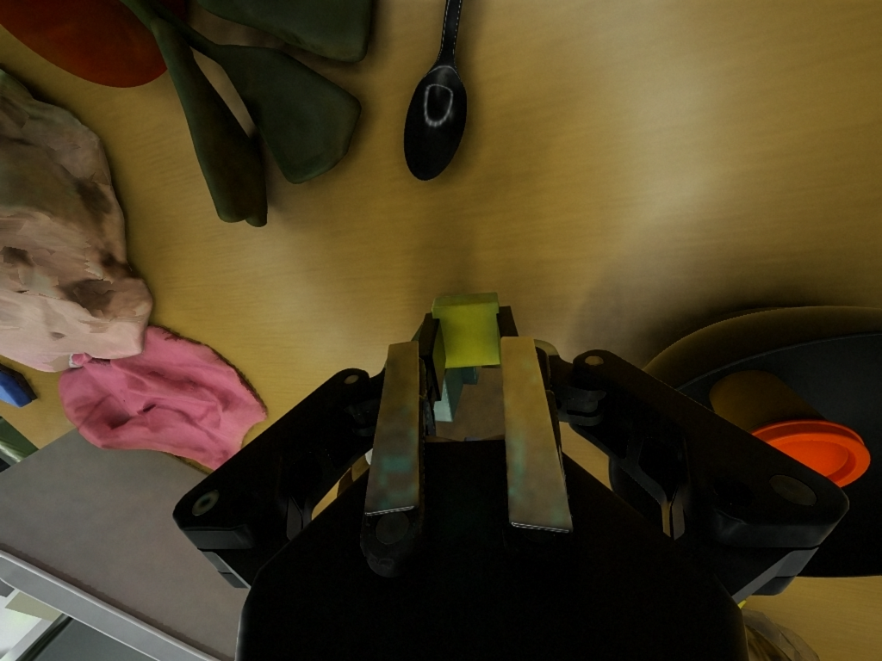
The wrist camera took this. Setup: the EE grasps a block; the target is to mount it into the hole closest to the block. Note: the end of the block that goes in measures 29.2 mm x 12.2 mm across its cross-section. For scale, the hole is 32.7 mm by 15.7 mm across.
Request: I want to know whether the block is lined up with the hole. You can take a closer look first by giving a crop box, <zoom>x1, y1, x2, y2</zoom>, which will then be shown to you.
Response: <zoom>310, 230, 600, 520</zoom>
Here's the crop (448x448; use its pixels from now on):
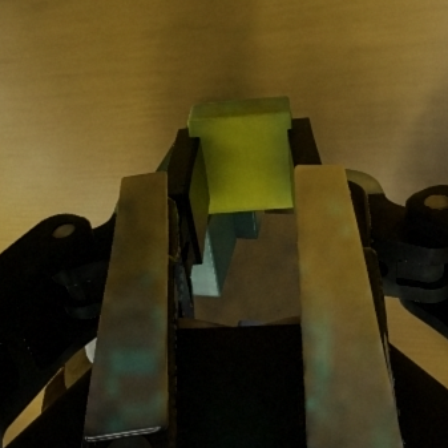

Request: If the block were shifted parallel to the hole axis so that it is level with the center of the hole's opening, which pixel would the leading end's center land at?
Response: (268, 334)

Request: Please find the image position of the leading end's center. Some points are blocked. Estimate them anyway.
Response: (249, 202)

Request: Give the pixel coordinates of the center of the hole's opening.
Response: (277, 339)

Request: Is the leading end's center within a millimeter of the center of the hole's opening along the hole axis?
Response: no

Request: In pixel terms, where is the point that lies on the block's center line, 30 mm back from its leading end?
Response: (239, 115)

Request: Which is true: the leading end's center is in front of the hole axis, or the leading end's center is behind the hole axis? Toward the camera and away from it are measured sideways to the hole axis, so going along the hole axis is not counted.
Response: behind

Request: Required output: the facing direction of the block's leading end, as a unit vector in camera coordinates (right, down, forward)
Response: [0.14, 0.87, 0.48]

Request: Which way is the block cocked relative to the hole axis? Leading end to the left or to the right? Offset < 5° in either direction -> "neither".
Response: neither

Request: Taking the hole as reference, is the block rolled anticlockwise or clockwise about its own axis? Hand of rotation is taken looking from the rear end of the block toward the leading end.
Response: anticlockwise

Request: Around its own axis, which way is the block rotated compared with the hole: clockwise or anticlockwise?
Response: anticlockwise

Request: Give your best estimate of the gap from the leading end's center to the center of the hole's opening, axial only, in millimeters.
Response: 60.7 mm

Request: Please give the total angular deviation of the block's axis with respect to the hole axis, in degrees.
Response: 1°
